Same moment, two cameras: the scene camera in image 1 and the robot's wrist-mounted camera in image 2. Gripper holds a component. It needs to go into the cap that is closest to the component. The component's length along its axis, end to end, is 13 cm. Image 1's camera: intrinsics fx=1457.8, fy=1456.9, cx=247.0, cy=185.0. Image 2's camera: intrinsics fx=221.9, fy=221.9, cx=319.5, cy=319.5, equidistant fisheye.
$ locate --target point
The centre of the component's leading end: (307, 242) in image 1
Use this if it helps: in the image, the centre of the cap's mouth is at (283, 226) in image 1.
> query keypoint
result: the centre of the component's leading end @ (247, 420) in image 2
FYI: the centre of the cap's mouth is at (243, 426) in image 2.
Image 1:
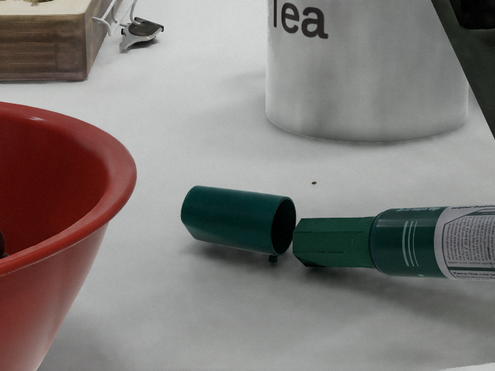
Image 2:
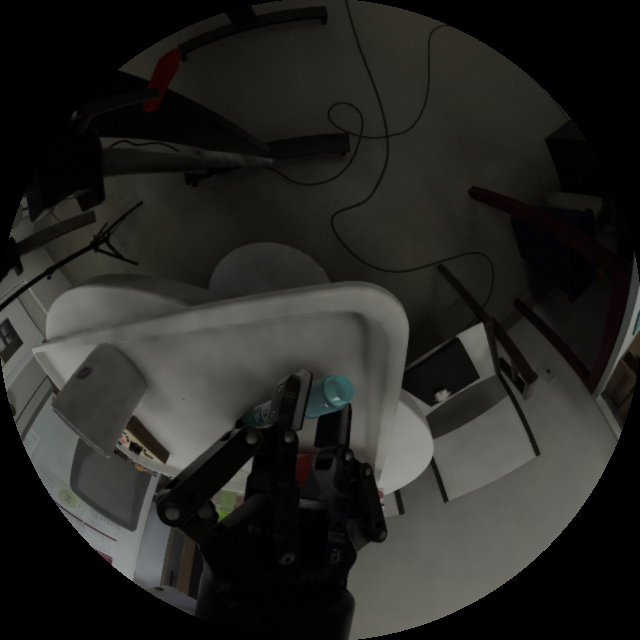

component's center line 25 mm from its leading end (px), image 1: (375, 242)
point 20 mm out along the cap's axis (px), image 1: (343, 236)
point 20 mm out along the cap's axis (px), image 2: (249, 419)
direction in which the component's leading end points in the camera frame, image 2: [-0.65, 0.47, 0.60]
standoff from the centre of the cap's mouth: 8 mm
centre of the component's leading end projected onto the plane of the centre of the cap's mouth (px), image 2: (245, 423)
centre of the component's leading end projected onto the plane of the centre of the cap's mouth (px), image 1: (282, 238)
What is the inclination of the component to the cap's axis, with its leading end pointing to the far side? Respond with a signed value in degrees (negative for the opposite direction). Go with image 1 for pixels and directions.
14
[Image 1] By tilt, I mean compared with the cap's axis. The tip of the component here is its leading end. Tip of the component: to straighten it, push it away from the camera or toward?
Toward
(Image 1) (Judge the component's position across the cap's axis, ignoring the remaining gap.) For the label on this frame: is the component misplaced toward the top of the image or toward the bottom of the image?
Bottom
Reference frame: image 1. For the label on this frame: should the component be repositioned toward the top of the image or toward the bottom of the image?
Top
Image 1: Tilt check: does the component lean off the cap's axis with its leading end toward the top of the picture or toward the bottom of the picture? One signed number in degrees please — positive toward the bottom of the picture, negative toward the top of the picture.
8
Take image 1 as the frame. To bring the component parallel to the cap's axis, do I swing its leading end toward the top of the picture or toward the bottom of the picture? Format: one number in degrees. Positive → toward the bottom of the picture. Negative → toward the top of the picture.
-8
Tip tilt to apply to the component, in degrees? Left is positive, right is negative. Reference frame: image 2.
-9°
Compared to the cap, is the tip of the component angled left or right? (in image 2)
Left.
